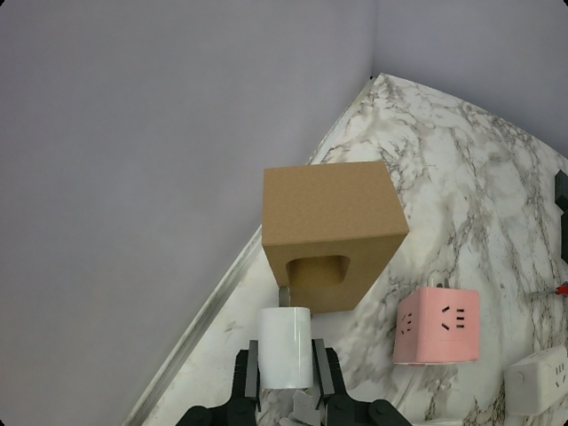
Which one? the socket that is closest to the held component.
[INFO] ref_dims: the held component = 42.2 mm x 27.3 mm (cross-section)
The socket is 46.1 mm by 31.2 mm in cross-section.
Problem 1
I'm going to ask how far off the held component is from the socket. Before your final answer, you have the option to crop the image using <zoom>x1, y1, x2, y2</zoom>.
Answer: <zoom>170, 160, 410, 400</zoom>
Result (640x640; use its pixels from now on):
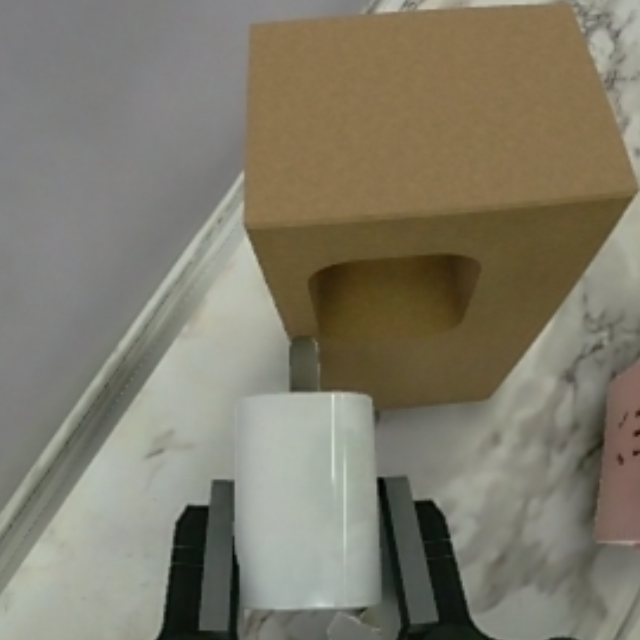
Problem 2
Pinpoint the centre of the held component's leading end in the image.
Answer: [305, 344]
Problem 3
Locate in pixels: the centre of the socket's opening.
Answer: [393, 305]
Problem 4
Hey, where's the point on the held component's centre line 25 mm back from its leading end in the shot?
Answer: [307, 452]
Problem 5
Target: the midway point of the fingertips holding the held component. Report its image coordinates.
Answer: [309, 526]
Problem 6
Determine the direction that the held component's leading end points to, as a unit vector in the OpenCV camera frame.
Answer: [-0.02, -0.82, 0.58]
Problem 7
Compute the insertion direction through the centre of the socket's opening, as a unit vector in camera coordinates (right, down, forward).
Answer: [-0.03, -0.82, 0.57]
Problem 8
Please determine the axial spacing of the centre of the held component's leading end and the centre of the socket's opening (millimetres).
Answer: 0 mm
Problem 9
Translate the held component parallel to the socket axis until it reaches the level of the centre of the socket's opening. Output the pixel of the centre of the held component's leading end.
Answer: [305, 343]
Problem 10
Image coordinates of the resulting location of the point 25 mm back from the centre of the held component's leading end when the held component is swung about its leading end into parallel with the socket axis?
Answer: [308, 452]
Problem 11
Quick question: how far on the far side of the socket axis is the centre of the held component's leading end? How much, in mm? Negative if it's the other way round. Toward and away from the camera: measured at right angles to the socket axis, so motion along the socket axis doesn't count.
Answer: 22
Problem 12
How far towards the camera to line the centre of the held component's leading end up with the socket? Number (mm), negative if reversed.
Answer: 22
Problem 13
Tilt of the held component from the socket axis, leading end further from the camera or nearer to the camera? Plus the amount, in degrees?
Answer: Further, 0.2°
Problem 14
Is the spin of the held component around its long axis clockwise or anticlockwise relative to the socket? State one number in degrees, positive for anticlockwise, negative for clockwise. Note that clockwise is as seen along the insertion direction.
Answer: -2.9
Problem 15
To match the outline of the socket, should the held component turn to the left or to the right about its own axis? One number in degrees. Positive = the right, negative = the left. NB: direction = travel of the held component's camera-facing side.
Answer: -2.9
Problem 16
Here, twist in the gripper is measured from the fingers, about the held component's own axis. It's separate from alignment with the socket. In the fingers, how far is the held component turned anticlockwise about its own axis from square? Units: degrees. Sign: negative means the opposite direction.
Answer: 5.4
